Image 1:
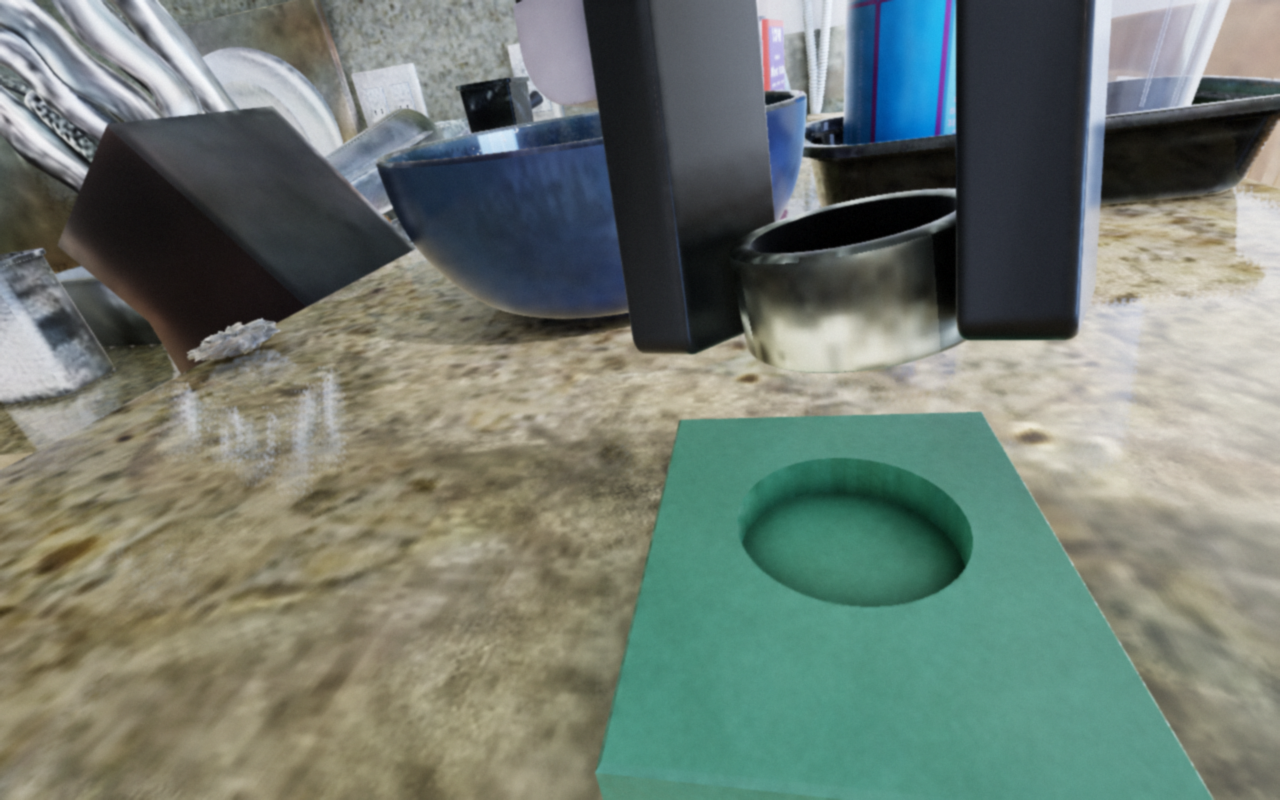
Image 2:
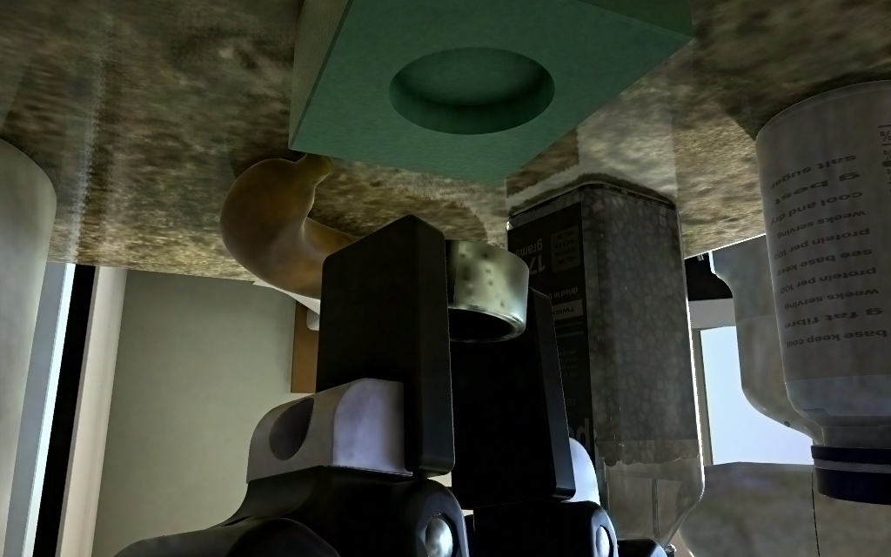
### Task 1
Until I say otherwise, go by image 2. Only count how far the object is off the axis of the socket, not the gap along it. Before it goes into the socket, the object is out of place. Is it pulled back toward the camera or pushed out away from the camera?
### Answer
Pushed out
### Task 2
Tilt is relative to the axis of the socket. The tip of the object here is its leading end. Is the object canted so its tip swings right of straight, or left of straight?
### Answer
Right
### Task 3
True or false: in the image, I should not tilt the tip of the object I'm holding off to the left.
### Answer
False
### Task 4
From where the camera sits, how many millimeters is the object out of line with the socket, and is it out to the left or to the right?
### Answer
2.0 mm, to the left
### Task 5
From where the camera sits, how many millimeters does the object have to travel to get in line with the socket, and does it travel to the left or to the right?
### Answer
2.0 mm, to the right
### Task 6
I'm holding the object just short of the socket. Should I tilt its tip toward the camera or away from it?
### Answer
Toward the camera.
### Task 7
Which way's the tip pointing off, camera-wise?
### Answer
Away from the camera.
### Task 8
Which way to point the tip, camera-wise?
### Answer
Toward the camera.
